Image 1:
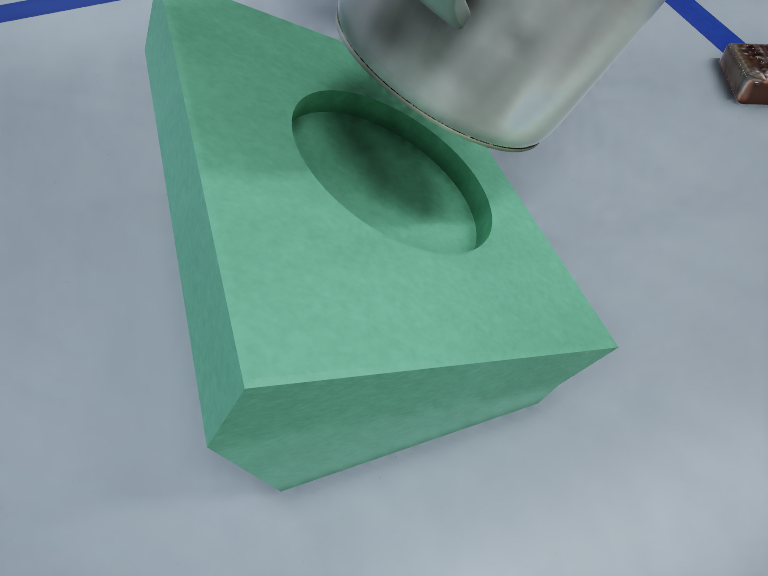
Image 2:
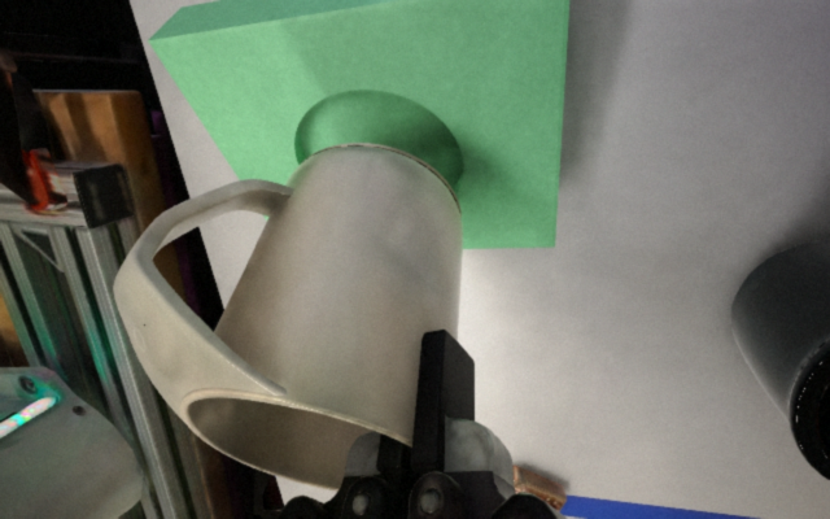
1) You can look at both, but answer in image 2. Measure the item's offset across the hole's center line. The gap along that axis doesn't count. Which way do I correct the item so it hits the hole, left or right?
left

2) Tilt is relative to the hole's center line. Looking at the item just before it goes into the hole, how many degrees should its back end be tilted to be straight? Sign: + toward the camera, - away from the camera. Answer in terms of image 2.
-2°

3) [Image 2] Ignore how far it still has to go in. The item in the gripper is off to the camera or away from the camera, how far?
To the camera, 3.7 mm.
